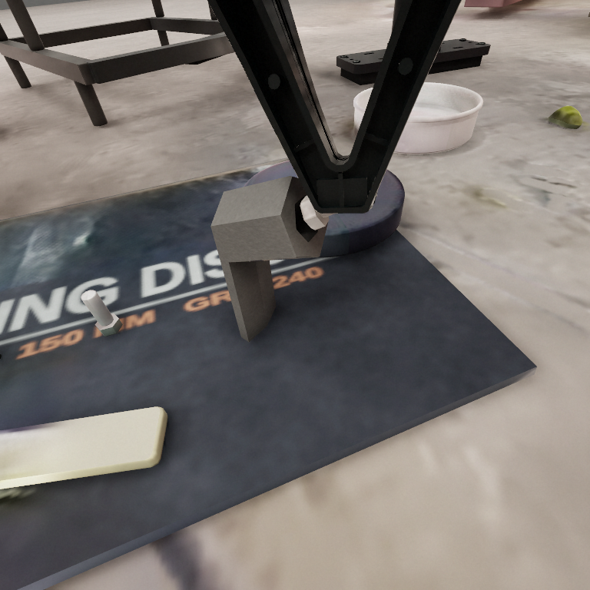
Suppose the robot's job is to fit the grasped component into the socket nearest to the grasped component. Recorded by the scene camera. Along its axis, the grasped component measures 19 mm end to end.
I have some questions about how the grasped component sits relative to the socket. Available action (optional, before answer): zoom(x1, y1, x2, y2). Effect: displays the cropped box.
zoom(250, 160, 350, 260)
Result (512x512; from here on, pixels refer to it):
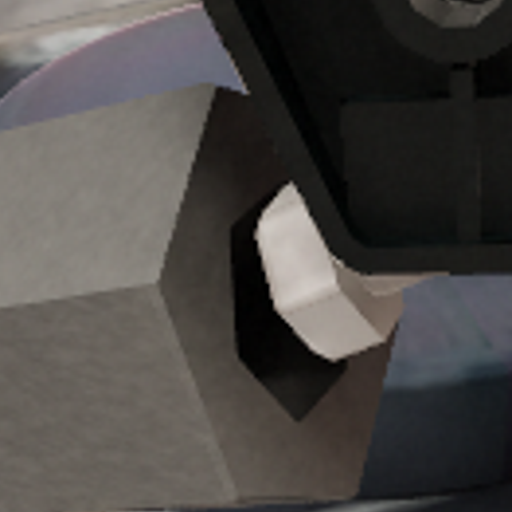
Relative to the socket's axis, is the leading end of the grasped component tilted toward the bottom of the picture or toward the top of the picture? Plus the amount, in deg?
Down, 12 deg
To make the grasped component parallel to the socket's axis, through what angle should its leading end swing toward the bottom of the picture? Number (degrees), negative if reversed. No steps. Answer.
-12
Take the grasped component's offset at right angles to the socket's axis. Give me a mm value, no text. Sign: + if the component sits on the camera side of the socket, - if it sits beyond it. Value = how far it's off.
5.2
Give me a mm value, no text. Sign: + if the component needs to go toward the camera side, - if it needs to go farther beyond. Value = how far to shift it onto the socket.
-5.2
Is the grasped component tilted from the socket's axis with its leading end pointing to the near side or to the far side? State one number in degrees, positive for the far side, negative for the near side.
-8
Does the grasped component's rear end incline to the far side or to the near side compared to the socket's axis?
Far side
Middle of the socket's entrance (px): (291, 302)
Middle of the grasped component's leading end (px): (296, 278)
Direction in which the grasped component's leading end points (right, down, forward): [-0.84, 0.24, 0.49]
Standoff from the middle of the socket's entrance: 3.9 mm
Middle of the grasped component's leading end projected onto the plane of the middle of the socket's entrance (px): (238, 287)
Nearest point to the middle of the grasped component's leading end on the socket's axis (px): (348, 294)
